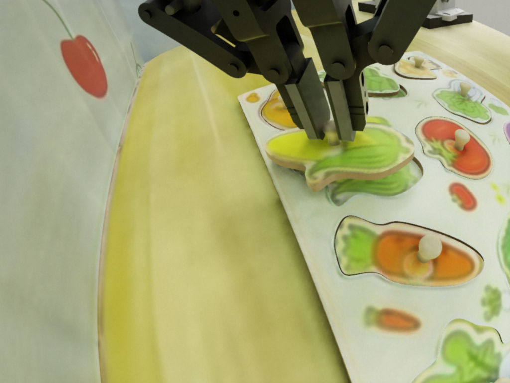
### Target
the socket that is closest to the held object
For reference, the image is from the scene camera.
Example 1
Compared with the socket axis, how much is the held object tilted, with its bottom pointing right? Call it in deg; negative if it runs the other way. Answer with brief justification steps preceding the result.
Bottom at (337, 151)
10 mm back along its center line: (335, 135)
If it were straight, that would be at (337, 136)
The difference has a component of 1.7 px left
At about 1.97 px/mm, that's 1.7 / 1.97 = 0.9 mm
Its back end leans asin(0.9 / 10) = 5° that way, so its bottom points right
Final answer: 5
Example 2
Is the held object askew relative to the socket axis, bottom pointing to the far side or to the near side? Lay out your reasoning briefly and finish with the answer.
If it were straight, the held object would be seen about 48° from end-on
It's seen about 54° from end-on
Its back end leans 54 - 48 = 6° to the far side, so its bottom points to the near side
Final answer: near side
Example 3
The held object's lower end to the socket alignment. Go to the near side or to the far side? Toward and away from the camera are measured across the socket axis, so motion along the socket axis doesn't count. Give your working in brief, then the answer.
Bottom at (337, 151), socket at (355, 163)
Gap along the axis ≈ 13.5 mm
Pushed straight in, it lands at (338, 168)
Its miss has a component of 6.0 px to the near side
Scale that way ≈ 1.26 px/mm
Offset = 6.0 / 1.26 = 4.8 mm
Final answer: far side
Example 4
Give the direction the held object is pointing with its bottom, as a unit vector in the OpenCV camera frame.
[0.29, 0.70, 0.65]
